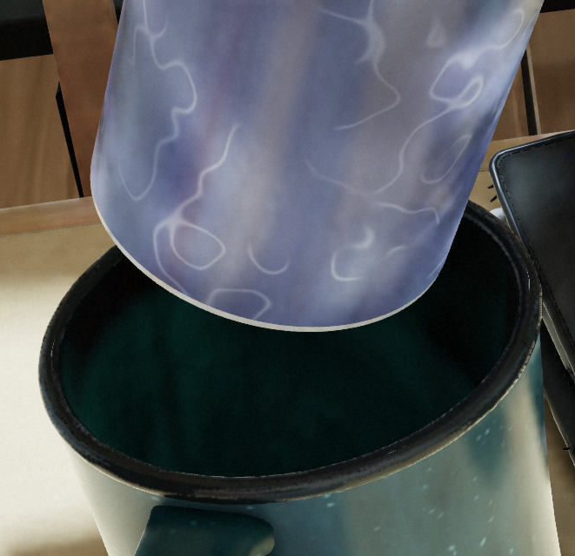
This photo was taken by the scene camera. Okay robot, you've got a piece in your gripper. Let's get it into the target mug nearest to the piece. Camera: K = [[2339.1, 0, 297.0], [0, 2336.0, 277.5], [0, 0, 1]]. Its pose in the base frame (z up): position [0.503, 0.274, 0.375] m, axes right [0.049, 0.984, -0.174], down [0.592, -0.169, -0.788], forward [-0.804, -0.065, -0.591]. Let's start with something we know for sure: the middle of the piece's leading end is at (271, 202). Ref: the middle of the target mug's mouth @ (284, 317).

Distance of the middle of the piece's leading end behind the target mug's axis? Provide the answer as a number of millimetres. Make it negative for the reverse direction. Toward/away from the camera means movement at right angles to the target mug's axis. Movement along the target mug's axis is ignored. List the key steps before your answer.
Lower end at (271, 202), target mug at (284, 317)
Gap along the axis ≈ 17.3 mm
Pushed straight in, it lands at (286, 269)
Its miss has a component of 47.0 px away from the viewer
Scale that way ≈ 2.88 px/mm
Offset = 47.0 / 2.88 = 16.3 mm
Answer: 16.3

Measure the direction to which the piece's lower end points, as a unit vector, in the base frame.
[-0.13, -0.37, -0.92]

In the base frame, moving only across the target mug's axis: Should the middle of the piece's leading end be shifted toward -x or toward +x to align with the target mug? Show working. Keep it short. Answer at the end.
Move to the right ≈ -2.5 mm, along [-0.09, 1.00, 0.00]
Move away from the viewer ≈ -16.3 mm, along [-1.00, -0.09, 0.00]
x: -2.5 × -0.09 + -16.3 × -1.0 = 16.5 mm
Answer: +x

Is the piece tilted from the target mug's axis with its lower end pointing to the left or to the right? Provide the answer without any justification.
Left

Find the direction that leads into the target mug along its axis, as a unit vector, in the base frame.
[0.00, 0.00, -1.00]

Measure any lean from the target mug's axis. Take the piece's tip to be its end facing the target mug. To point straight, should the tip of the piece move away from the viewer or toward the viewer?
toward

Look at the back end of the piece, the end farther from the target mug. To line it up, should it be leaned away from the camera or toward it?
Away

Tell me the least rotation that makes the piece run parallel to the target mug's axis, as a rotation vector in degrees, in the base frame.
[22, -7, 0]

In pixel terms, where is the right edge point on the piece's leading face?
(444, 211)

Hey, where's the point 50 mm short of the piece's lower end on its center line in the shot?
(325, 10)

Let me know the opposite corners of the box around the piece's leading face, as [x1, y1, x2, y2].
[89, 85, 447, 333]

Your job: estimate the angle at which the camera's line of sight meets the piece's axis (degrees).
50 degrees

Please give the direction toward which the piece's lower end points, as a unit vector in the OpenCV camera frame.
[-0.21, 0.71, 0.67]
